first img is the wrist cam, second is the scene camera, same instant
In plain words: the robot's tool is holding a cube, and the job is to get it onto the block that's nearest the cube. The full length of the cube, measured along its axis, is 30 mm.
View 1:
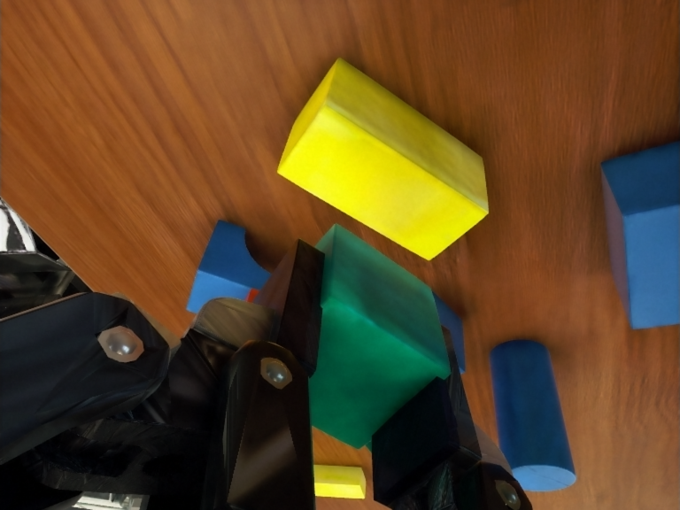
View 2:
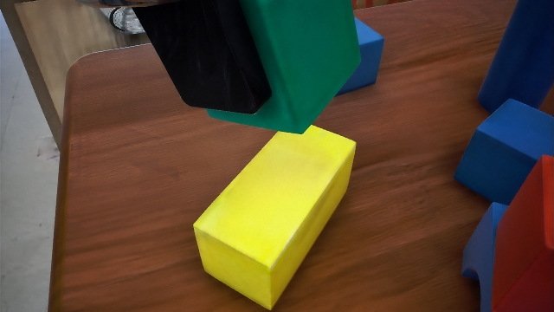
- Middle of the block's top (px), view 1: (383,193)
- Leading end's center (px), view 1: (348,295)
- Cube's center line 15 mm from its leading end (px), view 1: (347,333)
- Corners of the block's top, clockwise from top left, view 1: (324,104), (491,213), (429,262), (274,173)
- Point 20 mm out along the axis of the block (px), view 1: (379,240)
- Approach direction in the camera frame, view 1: [0.11, -0.72, 0.69]
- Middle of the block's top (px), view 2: (282,178)
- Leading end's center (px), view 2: (285,90)
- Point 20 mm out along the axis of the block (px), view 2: (283,133)
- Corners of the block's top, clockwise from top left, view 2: (291,116), (357,141), (270,268), (191,224)
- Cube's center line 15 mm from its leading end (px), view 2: (266,35)
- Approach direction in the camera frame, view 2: [0.01, 0.71, 0.70]
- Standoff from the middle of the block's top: 40.0 mm
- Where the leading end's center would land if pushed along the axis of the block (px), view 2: (284,193)
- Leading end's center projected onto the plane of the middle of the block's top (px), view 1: (361,192)

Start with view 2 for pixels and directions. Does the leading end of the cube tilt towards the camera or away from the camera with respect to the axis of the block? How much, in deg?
4 degrees towards

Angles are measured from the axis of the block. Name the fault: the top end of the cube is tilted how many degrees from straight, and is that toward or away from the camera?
4 degrees away from the camera

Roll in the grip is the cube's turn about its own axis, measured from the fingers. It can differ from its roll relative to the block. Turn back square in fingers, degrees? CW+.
-2°

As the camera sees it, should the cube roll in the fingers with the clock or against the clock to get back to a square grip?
against the clock

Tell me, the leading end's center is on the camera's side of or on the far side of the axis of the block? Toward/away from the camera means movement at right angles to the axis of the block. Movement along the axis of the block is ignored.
Camera's side

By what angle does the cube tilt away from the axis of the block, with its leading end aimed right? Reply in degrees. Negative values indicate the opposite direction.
+17

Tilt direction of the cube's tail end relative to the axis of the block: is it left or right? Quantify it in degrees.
17 degrees left

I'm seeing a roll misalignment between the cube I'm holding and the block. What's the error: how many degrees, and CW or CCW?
3° CW

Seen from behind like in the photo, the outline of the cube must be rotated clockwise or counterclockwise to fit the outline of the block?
counterclockwise

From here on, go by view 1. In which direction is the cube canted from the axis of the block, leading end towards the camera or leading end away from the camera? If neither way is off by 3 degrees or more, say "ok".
Away

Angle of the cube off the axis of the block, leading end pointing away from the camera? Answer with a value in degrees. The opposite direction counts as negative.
+17

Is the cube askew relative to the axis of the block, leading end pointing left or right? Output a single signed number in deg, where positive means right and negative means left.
-4

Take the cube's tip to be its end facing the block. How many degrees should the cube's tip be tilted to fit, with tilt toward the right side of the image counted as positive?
4°
